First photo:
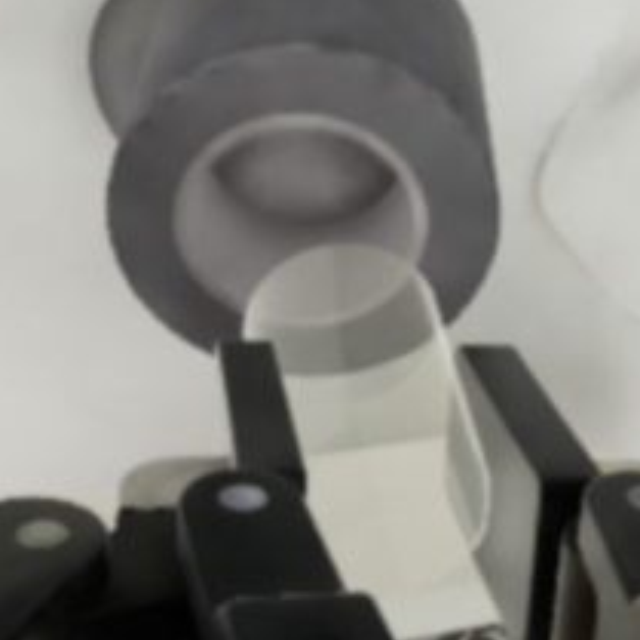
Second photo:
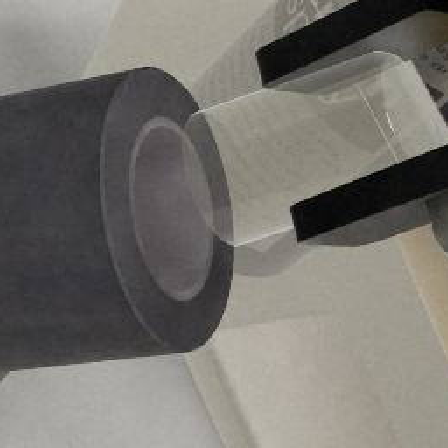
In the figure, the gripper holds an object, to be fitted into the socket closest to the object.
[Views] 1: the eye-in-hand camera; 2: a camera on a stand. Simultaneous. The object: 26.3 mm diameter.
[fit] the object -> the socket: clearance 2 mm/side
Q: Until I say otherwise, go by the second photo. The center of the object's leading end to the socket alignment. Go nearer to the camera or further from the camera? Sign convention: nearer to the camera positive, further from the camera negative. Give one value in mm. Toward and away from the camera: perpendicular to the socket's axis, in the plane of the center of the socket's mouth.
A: 14.6
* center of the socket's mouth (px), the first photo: (298, 225)
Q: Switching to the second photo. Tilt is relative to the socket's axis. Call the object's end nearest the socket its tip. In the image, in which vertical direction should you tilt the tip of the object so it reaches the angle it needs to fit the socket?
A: Up
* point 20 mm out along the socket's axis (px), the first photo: (291, 315)
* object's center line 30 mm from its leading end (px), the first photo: (372, 470)
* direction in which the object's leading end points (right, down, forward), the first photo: [0.00, -0.50, 0.86]
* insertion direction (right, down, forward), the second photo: [-0.85, 0.12, 0.51]
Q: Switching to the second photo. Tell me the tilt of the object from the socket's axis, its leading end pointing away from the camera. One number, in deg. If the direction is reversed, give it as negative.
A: 2
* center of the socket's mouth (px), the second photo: (173, 208)
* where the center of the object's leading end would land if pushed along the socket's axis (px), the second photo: (203, 181)
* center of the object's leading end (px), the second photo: (219, 178)
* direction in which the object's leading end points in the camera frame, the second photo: [-0.80, 0.27, 0.54]
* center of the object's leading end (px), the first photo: (340, 326)
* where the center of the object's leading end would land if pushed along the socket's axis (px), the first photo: (340, 312)
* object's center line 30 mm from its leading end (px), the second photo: (364, 129)
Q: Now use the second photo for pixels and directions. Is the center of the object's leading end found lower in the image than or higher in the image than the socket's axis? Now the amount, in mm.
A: higher, 4.2 mm
